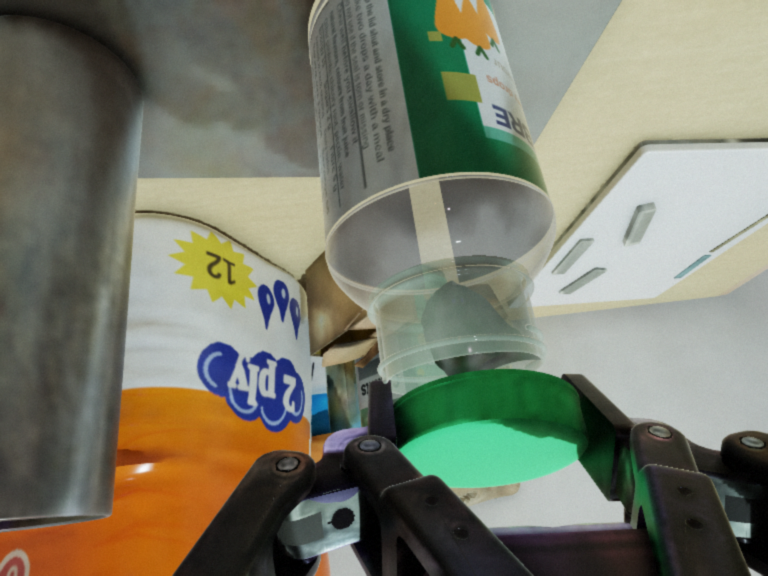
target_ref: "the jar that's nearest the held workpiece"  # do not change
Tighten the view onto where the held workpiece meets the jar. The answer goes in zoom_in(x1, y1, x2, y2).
zoom_in(310, 236, 650, 576)
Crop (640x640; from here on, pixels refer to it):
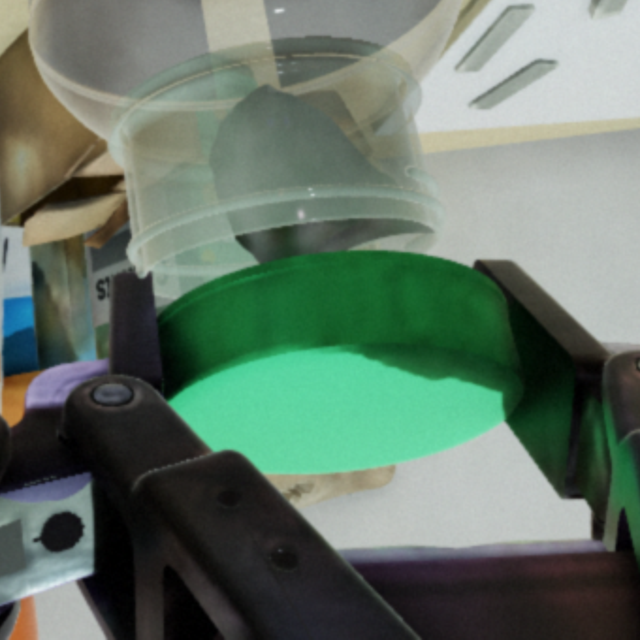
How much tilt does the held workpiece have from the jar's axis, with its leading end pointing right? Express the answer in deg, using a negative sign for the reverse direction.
+1.6
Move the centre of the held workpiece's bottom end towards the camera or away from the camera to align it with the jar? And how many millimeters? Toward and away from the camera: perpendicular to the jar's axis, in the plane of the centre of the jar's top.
towards, 3.0 mm
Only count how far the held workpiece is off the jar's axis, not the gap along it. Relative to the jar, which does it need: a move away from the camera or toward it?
toward
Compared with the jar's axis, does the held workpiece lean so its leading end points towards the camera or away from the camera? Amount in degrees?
away, 14.9°
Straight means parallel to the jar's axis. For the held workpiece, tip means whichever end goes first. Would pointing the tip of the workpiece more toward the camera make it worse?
No
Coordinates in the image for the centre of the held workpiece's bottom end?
[322, 338]
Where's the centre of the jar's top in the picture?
[288, 264]
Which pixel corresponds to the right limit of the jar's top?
[444, 238]
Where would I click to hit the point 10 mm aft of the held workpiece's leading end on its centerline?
[332, 396]
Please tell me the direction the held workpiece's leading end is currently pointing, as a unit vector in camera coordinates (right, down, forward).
[-0.04, -0.78, 0.62]
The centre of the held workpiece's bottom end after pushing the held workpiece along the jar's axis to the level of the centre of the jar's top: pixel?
[308, 264]
